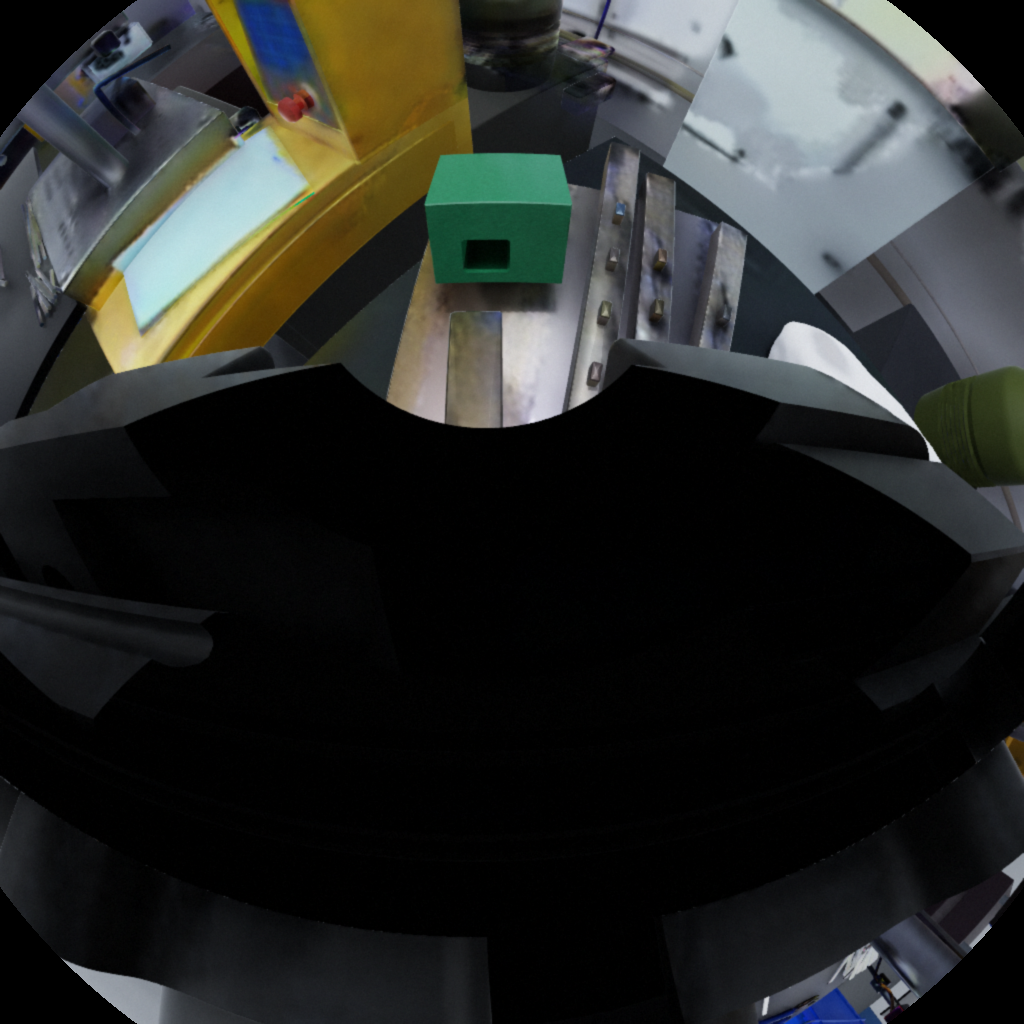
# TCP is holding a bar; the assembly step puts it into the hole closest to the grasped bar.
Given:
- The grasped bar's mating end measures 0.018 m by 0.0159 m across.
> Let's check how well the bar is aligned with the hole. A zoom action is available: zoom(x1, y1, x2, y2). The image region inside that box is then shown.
zoom(360, 170, 640, 450)
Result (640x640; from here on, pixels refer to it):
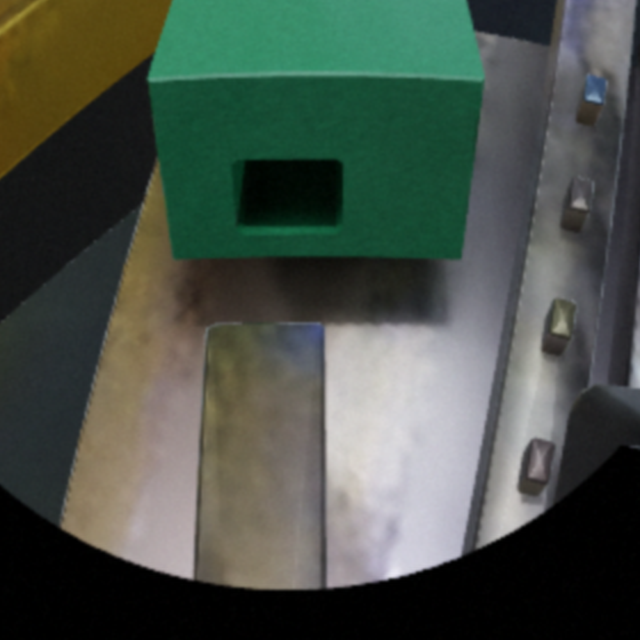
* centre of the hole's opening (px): (288, 197)
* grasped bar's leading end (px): (267, 348)
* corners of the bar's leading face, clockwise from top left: (205, 320), (325, 318), (324, 375), (214, 377)
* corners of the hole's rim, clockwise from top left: (230, 160), (343, 159), (342, 234), (236, 235)
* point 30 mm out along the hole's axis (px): (281, 304)
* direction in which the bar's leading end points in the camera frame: [-0.01, -0.98, 0.18]
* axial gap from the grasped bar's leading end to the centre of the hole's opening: 34.8 mm
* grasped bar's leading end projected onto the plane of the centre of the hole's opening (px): (276, 220)
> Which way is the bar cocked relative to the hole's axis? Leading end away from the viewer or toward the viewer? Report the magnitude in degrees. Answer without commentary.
toward, 11°
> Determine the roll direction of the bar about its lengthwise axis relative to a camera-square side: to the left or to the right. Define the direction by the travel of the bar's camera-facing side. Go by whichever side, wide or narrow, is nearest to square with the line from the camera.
left
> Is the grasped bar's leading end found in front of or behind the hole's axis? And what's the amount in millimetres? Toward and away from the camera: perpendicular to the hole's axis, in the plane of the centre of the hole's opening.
behind, 5.3 mm
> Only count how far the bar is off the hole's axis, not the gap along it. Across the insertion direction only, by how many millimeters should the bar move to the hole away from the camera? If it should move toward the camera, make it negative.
-5.3 mm
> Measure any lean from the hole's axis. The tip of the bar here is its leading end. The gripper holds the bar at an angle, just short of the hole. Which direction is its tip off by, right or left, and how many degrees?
Left, 2 degrees
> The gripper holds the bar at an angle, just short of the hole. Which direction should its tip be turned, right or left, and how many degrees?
Right, 2 degrees
